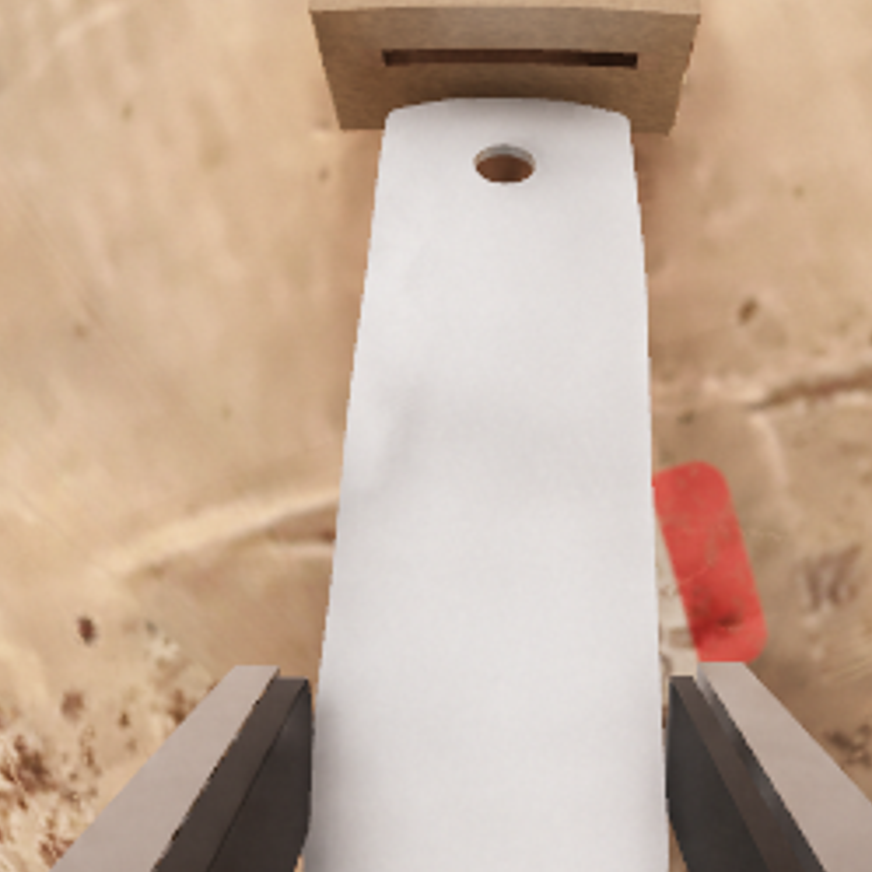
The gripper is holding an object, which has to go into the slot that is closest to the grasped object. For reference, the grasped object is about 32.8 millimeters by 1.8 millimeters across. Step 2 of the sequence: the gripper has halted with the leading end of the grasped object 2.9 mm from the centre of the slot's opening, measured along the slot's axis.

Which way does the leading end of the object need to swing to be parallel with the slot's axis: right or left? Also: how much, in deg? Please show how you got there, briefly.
Leading end at (511, 102)
50 mm back along its center line: (499, 380)
If it were straight, that would be at (502, 430)
The difference has a component of 4.6 px left
At about 8.98 px/mm, that's 4.6 / 8.98 = 0.5 mm
Its back end leans asin(0.5 / 50) = 1° that way, so its leading end points right
So: 1 deg left
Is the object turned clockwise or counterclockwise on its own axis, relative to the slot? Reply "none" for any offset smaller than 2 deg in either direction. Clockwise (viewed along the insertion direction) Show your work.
Across its leading end, its midline runs from (430, 101) to (592, 106)
Matched to the slot, that would run from (430, 102) to (592, 105)
So it's rolled about 1° clockwise
So: none
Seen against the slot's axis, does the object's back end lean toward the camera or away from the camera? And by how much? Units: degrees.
13 deg toward
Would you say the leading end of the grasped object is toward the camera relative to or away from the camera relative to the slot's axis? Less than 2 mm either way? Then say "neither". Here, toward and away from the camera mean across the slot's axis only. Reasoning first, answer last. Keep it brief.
Leading end at (511, 102), slot at (509, 56)
Gap along the axis ≈ 2.9 mm
Pushed straight in, it lands at (512, 88)
Its miss has a component of 31.6 px away from the camera
Scale that way ≈ 4.66 px/mm
Offset = 31.6 / 4.66 = 6.8 mm
So: away
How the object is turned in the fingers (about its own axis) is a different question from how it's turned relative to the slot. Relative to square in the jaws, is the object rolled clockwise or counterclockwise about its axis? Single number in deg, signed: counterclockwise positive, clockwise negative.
0
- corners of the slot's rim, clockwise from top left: (381, 50), (638, 53), (636, 68), (384, 65)
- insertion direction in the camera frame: [0.02, -0.99, 0.14]
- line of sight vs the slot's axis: 46 deg
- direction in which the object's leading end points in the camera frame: [0.02, -0.93, 0.37]
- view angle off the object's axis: 36 deg
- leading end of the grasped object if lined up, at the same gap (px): (509, 71)
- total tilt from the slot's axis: 13 deg
